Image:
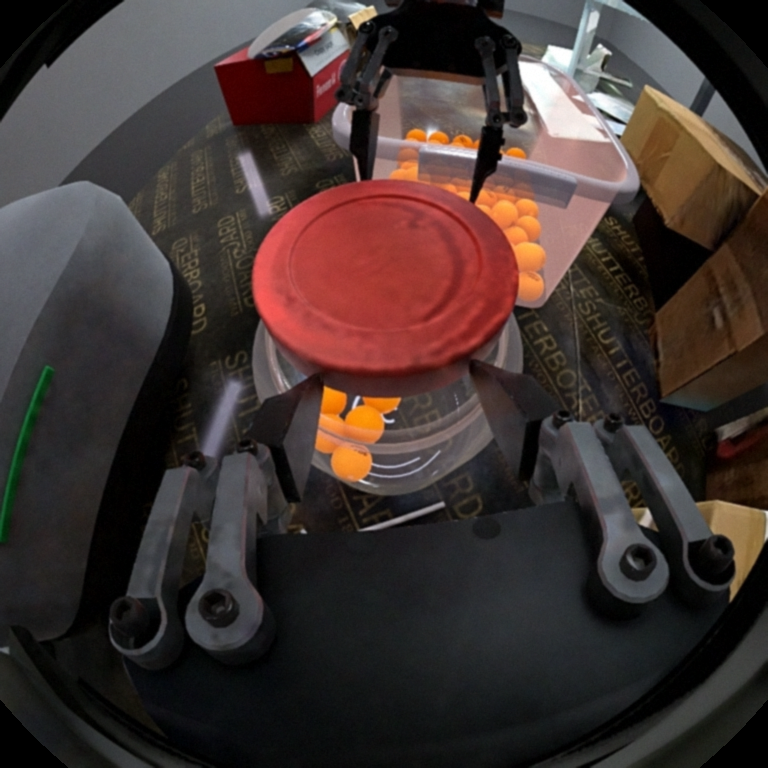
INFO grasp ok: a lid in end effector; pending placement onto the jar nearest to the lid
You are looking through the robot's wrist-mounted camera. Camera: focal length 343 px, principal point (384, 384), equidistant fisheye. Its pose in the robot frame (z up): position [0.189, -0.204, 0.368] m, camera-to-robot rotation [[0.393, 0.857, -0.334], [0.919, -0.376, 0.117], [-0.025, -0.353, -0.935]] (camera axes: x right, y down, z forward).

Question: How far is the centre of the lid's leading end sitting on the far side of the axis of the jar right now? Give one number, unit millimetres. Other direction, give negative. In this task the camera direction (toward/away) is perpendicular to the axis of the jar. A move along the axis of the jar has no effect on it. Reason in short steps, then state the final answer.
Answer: Lower end at (385, 280), jar at (386, 313)
Gap along the axis ≈ 17.9 mm
Pushed straight on, it lands at (386, 300)
Its miss has a component of 12.6 px farther from the camera
Scale that way ≈ 1.5 px/mm
Offset = 12.6 / 1.5 = 8.4 mm
Final answer: 8.4

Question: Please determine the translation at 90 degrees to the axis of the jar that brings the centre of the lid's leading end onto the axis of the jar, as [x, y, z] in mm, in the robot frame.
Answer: [7.7, -3.4, 0.0]

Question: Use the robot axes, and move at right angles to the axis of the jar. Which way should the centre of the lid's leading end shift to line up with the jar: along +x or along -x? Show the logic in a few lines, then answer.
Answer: Move right ≈ -0.3 mm, along [0.37, 0.93, 0.00]
Move farther from the camera ≈ -8.4 mm, along [-0.93, 0.37, 0.00]
x: -0.3 × 0.37 + -8.4 × -0.93 = 7.7 mm
Final answer: +x

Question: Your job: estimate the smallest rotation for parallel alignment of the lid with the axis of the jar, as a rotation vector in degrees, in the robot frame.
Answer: [1, 2, 0]

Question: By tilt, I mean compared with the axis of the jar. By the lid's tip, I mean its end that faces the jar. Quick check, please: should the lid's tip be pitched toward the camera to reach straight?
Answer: No

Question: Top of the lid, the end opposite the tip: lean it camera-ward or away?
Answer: Camera-ward

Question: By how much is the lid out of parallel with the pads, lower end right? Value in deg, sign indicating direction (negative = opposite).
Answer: -2

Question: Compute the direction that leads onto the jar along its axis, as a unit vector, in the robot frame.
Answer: [0.00, 0.00, -1.00]
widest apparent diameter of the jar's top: 244 px
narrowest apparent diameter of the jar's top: 210 px
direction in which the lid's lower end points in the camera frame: [0.02, 0.40, 0.92]
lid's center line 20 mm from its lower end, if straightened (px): (384, 255)
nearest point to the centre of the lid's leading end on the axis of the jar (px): (385, 294)
